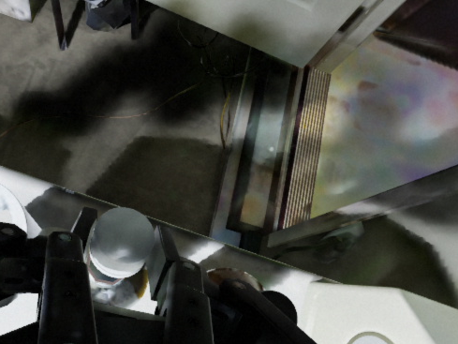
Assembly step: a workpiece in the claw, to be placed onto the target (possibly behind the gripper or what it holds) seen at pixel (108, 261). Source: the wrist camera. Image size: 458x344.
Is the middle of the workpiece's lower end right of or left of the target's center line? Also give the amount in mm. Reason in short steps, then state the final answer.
Leading end at (118, 250), target at (108, 261)
Gap along the axis ≈ 6.5 mm
Pushed straight on, it lands at (117, 252)
Its miss has a component of 8.3 px right
Scale that way ≈ 1.82 px/mm
Offset = 8.3 / 1.82 = 4.6 mm
=> Right, 4.6 mm
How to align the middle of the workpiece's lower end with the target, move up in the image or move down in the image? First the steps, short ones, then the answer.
Leading end at (118, 250), target at (108, 261)
Gap along the axis ≈ 6.5 mm
Pushed straight on, it lands at (117, 252)
Its miss has a component of 9.4 px up in the image
Scale that way ≈ 1.81 px/mm
Offset = 9.4 / 1.81 = 5.2 mm
=> Down
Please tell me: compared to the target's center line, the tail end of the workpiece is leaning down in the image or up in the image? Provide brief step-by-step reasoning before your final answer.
Leading end at (118, 250)
20 mm back along its center line: (126, 233)
If it were straight, that would be at (121, 243)
The difference has a component of 10.4 px up in the image
At about 2.09 px/mm, that's 10.4 / 2.09 = 5.0 mm
Its tail end leans asin(5.0 / 20) = 14° that way, so its leading end points down in the image
=> Up
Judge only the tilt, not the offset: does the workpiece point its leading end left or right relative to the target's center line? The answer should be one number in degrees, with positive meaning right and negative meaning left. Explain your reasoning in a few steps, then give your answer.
Leading end at (118, 250)
20 mm back along its center line: (126, 233)
If it were straight, that would be at (121, 243)
The difference has a component of 5.1 px right
At about 2.12 px/mm, that's 5.1 / 2.12 = 2.4 mm
Its tail end leans asin(2.4 / 20) = 7° that way, so its leading end points left
=> -7
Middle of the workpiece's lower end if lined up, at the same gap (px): (109, 259)
